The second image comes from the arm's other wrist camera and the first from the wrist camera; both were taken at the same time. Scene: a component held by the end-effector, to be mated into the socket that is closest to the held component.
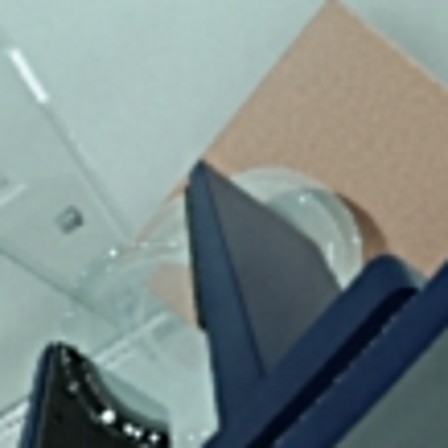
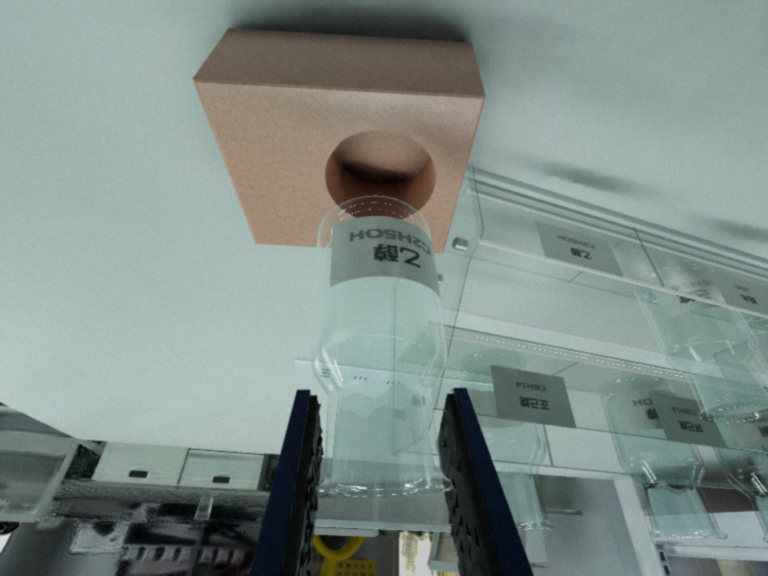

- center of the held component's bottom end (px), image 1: [275, 254]
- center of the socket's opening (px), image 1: [309, 271]
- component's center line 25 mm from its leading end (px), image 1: [252, 273]
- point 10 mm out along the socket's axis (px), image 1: [306, 277]
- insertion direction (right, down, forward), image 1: [0.14, 0.04, 0.99]
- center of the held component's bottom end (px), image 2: [373, 235]
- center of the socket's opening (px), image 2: [379, 182]
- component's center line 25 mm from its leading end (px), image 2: [375, 288]
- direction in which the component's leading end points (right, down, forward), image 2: [-0.04, -0.84, 0.53]
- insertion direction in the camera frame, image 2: [0.03, -0.82, 0.57]
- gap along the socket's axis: 20 mm
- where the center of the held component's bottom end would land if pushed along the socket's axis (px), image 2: [376, 200]
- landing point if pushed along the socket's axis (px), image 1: [285, 244]

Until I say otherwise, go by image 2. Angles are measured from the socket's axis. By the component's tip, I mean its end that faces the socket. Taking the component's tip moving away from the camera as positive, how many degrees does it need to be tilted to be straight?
3°

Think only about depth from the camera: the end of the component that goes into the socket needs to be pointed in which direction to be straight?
Away from the camera

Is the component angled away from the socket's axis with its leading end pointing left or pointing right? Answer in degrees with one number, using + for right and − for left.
-5

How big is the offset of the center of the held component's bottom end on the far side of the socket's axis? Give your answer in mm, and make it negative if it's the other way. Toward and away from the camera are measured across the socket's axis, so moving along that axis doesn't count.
10

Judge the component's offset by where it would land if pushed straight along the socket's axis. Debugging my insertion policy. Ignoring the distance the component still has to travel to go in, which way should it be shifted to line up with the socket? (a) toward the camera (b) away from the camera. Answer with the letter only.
a

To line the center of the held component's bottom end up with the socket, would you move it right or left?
right
